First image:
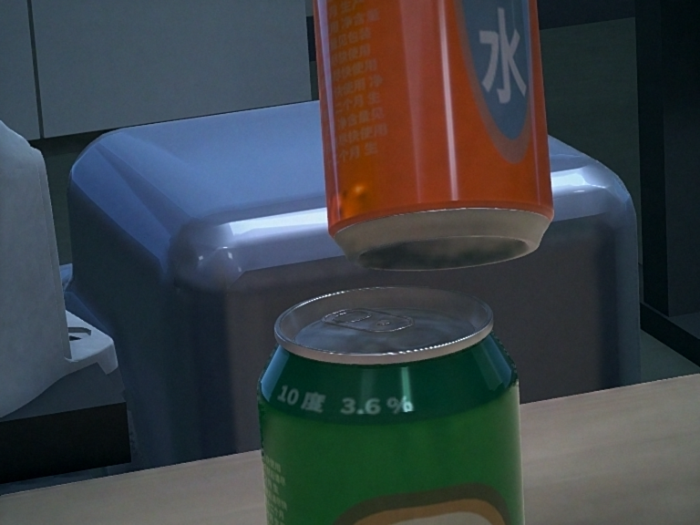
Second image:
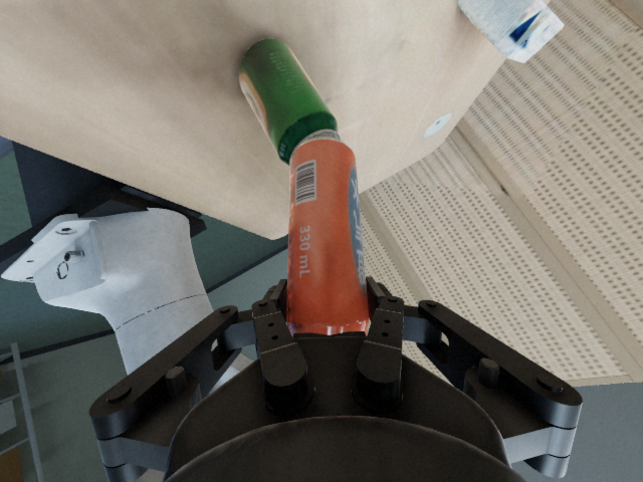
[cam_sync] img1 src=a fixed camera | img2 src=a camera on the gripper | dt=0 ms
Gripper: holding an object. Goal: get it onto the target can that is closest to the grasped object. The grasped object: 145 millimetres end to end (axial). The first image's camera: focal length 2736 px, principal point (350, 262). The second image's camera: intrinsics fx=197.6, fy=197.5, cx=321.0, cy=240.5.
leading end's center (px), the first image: (443, 253)
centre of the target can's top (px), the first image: (383, 318)
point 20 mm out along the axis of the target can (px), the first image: (378, 241)
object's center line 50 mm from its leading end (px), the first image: (428, 59)
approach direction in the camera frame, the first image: [0.06, 0.95, 0.29]
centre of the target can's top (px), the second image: (316, 155)
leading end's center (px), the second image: (322, 157)
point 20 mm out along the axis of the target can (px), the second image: (326, 171)
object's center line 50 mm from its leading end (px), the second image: (324, 209)
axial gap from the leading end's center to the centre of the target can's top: 14.8 mm
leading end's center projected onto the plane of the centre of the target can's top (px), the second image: (314, 144)
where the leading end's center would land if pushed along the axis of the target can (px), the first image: (446, 310)
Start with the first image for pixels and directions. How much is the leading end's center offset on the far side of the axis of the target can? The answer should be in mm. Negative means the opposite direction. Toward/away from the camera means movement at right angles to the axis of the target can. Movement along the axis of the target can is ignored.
+3.9
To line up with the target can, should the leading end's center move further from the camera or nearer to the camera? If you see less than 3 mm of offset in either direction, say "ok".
nearer
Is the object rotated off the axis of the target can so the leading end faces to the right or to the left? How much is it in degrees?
right, 1°
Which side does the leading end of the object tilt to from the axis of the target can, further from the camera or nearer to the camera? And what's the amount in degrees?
nearer, 27°
